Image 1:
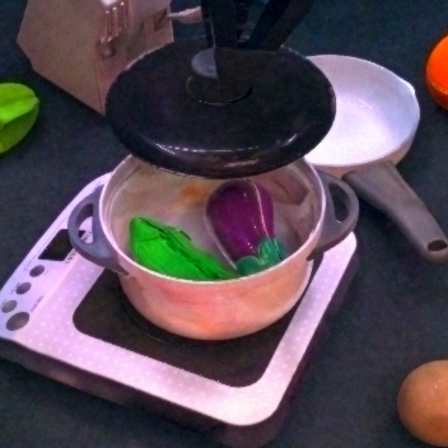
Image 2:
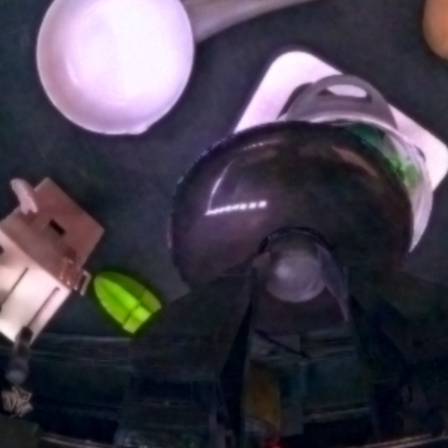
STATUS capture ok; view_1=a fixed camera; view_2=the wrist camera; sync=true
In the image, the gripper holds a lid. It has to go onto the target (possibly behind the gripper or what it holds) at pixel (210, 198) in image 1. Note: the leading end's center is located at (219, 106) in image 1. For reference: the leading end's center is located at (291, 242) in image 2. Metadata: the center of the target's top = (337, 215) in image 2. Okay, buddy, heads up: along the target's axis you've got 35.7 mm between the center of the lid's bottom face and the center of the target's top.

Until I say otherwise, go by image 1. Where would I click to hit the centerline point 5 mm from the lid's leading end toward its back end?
(219, 97)

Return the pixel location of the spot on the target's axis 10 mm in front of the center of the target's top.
(210, 184)

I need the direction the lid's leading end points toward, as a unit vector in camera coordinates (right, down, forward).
[0.05, 0.66, 0.75]

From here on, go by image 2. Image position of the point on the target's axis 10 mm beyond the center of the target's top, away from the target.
(340, 225)

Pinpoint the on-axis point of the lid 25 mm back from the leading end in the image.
(293, 277)

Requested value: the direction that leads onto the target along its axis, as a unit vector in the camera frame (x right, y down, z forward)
[-0.01, -0.51, 0.86]

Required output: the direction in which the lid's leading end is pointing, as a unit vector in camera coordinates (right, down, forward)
[0.01, -0.48, 0.88]

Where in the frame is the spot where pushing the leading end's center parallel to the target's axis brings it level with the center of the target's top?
(287, 203)

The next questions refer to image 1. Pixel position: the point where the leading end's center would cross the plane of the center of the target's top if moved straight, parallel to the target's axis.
(221, 160)

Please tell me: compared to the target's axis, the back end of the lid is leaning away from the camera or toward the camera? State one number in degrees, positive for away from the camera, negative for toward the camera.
1

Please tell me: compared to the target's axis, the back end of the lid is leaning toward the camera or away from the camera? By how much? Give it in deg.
away, 1°

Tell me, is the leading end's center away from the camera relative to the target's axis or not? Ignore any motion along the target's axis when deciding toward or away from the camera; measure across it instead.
yes

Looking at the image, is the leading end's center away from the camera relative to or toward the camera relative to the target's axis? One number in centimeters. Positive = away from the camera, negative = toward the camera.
2.9

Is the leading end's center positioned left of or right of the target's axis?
right

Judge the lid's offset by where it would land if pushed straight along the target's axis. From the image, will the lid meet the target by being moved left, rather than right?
Yes

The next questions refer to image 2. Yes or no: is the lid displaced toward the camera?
Yes

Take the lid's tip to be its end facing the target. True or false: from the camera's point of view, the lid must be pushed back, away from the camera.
True

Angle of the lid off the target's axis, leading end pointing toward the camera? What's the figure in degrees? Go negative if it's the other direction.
-2

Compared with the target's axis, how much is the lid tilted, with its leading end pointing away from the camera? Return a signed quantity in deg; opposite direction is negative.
2
